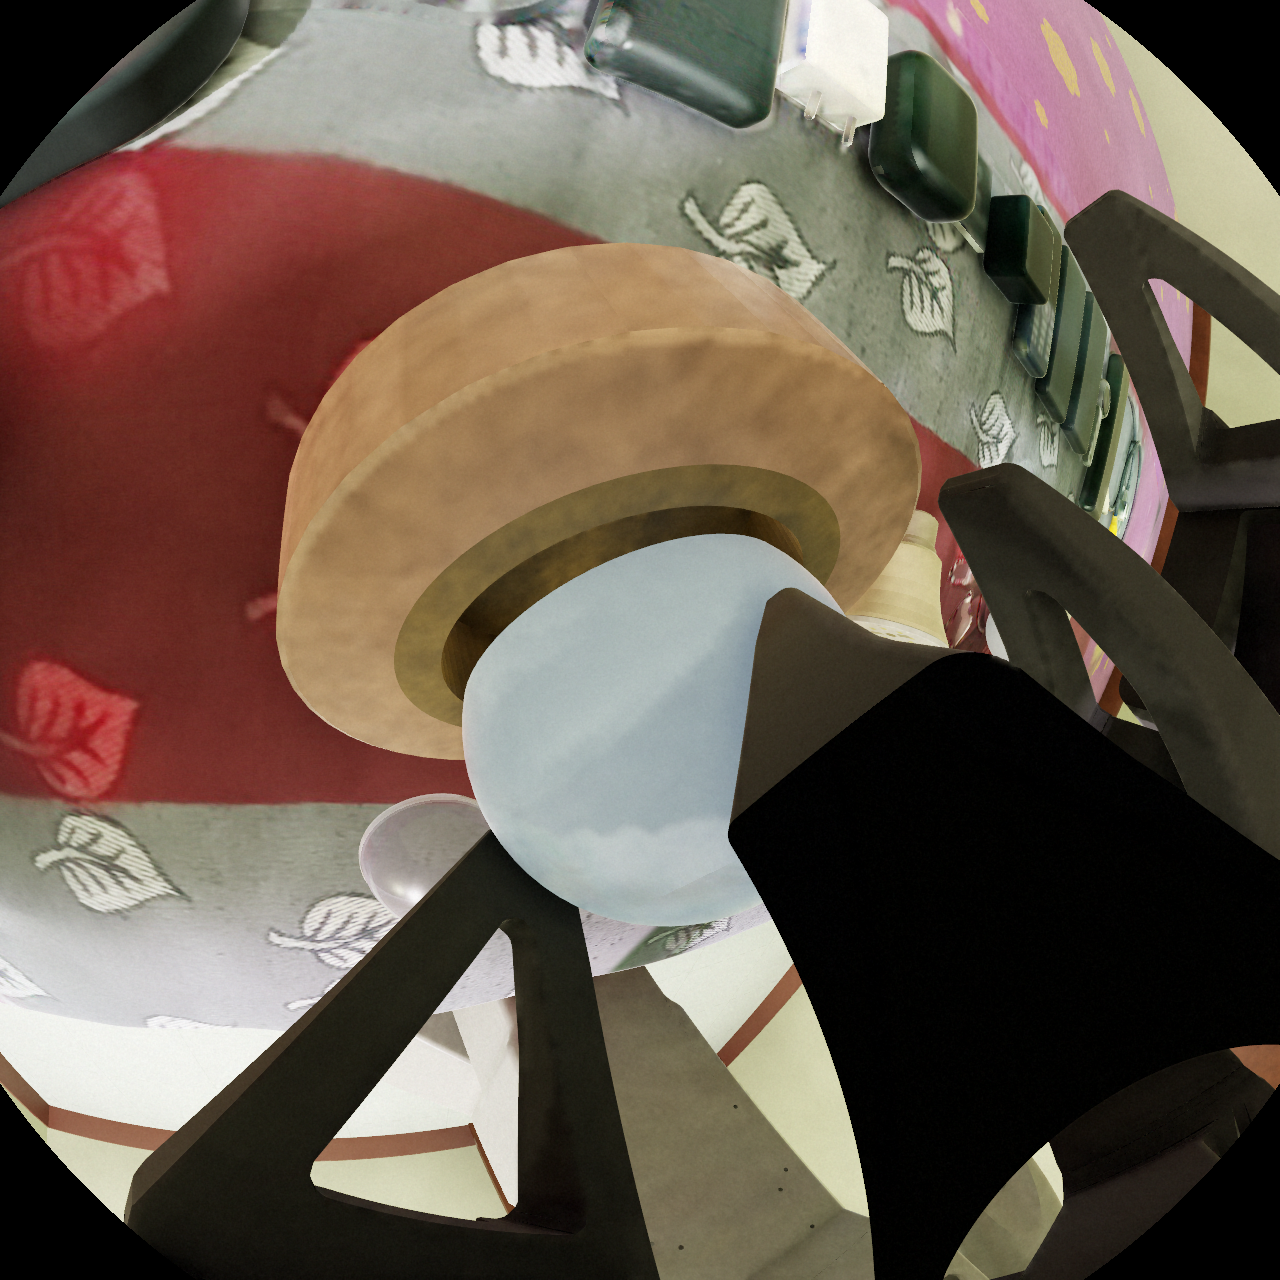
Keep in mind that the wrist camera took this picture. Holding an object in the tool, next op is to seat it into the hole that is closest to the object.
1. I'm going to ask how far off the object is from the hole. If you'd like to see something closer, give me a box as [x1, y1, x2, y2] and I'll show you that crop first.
[280, 340, 950, 1010]
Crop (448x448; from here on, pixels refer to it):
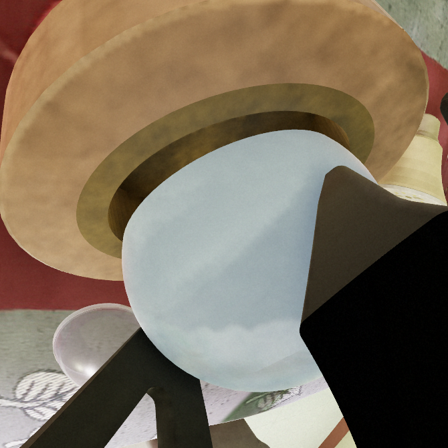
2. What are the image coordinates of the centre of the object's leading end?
[238, 212]
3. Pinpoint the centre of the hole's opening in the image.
[235, 198]
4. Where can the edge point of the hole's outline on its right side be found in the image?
[349, 155]
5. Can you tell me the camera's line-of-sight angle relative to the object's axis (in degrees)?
65 degrees
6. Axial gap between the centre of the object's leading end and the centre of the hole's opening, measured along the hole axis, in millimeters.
4.2 mm
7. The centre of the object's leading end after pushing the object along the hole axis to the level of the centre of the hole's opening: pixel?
[233, 198]
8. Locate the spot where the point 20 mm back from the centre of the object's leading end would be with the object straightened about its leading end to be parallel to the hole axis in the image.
[267, 290]
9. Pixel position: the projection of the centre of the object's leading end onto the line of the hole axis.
[240, 212]
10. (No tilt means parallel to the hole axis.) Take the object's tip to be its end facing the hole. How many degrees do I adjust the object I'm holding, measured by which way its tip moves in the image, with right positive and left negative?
5°
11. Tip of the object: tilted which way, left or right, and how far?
5° to the left
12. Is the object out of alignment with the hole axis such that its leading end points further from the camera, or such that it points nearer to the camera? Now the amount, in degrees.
Further, 1 degree
